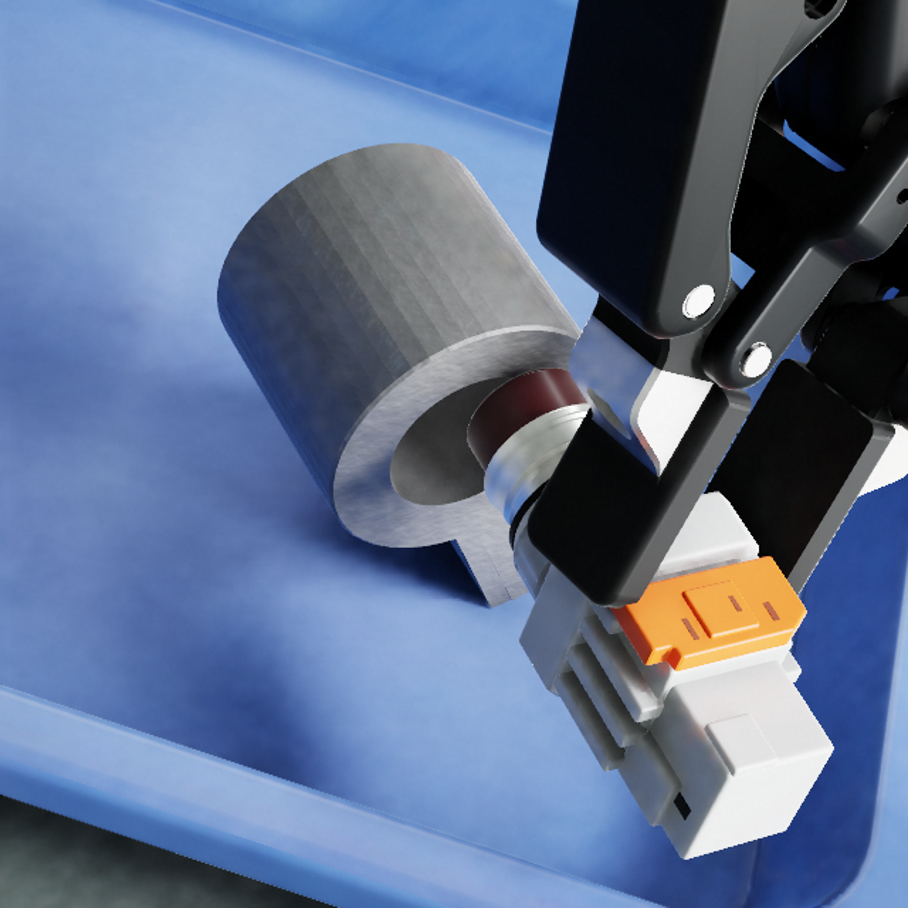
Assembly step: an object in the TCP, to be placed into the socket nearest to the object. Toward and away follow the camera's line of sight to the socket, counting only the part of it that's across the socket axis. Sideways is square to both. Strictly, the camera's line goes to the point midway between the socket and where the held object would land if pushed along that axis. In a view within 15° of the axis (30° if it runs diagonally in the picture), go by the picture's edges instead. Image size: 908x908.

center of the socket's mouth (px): (470, 442)
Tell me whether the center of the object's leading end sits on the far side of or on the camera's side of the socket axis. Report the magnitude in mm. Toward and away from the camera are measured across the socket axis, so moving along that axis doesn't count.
2.4 mm to the camera's side
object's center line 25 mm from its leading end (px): (592, 522)
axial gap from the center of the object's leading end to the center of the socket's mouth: 1.7 mm
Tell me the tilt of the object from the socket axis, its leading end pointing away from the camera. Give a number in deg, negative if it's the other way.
-2
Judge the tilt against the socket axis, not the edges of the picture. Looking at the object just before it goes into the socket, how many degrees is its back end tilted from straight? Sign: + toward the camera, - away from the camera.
-2°
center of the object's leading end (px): (522, 409)
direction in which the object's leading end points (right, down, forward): [-0.43, -0.73, 0.54]
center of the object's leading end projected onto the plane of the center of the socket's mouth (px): (517, 401)
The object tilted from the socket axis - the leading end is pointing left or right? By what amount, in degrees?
1 degree right
